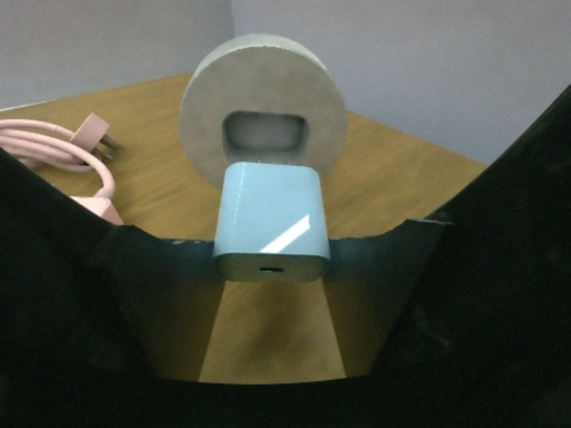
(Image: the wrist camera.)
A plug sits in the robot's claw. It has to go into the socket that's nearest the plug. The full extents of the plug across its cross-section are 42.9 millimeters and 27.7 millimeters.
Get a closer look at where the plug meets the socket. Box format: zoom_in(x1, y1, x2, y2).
zoom_in(150, 0, 440, 290)
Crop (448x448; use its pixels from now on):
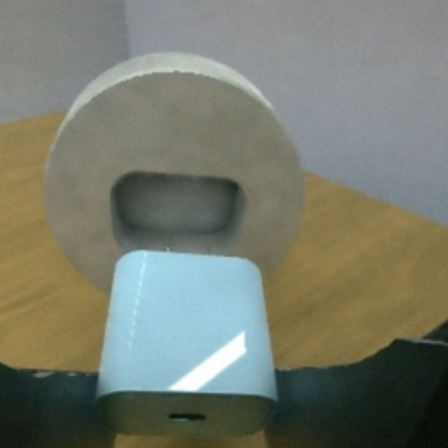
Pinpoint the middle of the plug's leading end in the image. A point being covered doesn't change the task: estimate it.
[187, 249]
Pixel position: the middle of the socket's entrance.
[178, 219]
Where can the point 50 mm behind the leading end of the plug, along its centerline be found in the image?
[187, 386]
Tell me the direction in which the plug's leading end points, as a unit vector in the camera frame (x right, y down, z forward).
[-0.03, -0.82, 0.57]
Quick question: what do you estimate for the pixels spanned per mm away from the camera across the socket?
2.5
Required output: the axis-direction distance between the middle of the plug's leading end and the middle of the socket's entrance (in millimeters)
20 mm
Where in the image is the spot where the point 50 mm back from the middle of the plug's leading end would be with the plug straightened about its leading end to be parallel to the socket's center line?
[199, 366]
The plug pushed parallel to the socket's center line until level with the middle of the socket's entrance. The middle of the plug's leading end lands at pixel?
[184, 220]
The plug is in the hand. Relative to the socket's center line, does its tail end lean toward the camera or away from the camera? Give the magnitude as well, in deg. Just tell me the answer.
Away, 10 degrees
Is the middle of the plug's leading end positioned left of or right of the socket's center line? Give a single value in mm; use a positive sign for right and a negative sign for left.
2
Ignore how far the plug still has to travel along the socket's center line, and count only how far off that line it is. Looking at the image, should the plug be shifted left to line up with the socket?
Yes
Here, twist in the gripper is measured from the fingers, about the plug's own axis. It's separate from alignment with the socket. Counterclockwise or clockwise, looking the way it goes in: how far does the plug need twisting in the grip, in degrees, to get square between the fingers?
counterclockwise, 6 degrees
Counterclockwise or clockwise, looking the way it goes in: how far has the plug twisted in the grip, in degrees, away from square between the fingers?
clockwise, 6 degrees
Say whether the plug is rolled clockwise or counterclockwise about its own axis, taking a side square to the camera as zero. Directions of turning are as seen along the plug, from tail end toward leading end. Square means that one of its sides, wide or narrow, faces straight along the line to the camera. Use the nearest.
Clockwise
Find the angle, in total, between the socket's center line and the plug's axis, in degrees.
11 degrees
